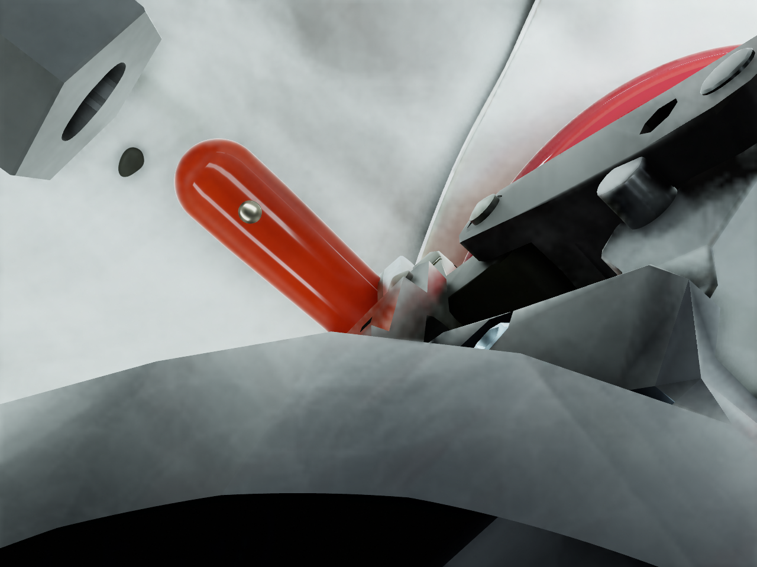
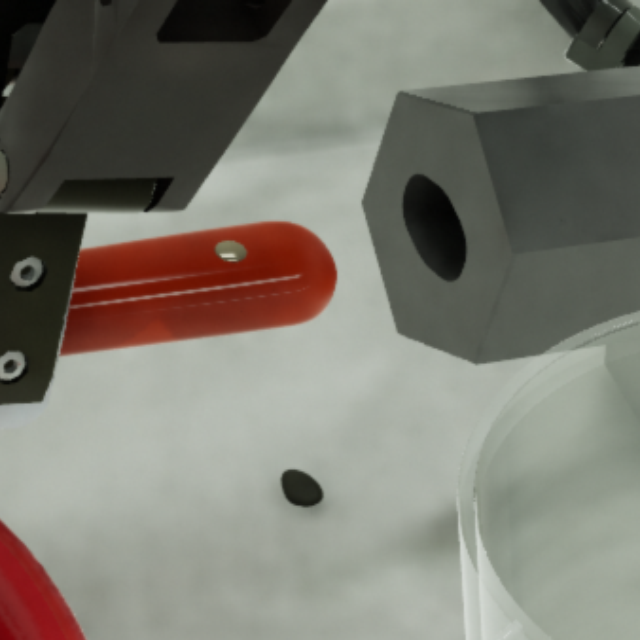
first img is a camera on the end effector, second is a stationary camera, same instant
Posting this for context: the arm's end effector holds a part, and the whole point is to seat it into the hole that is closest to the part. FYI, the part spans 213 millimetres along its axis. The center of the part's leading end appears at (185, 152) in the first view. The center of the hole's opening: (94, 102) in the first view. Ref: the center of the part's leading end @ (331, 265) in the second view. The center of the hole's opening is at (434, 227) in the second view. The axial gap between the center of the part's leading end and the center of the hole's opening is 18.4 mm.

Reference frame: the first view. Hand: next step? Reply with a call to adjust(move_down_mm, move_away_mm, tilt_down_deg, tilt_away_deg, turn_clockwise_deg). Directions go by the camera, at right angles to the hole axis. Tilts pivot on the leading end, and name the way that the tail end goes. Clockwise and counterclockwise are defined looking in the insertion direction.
adjust(3.1, -1.9, -4, -6, 0)
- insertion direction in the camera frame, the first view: [-0.77, -0.61, -0.19]
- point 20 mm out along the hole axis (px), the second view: (316, 242)
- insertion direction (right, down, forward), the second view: [0.85, -0.13, 0.51]
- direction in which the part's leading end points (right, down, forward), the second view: [0.90, -0.15, 0.40]
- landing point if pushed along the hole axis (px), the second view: (440, 251)
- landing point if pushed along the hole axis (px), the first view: (106, 90)
